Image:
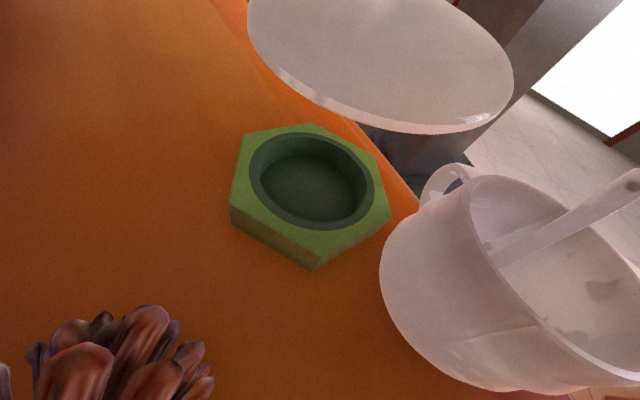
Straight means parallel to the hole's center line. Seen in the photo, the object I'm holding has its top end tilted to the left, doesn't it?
Yes
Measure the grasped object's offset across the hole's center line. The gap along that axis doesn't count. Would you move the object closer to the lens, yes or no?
No
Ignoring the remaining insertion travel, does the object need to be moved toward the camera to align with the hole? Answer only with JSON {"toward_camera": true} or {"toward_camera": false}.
{"toward_camera": false}
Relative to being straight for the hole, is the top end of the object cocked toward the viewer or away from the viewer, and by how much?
Toward the viewer, 8.9°
